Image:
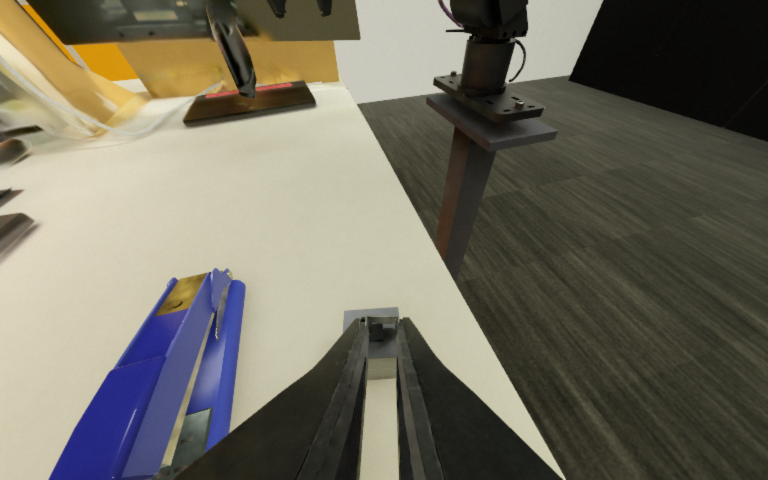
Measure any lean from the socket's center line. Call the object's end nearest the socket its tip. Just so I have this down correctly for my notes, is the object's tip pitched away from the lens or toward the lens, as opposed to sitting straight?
Away
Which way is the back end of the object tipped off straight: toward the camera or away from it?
The back end is tipped toward the camera.
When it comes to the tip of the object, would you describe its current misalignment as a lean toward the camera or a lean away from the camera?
Away
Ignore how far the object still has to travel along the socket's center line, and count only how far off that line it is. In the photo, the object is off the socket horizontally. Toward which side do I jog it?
The left side
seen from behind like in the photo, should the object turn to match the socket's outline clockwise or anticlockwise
anticlockwise
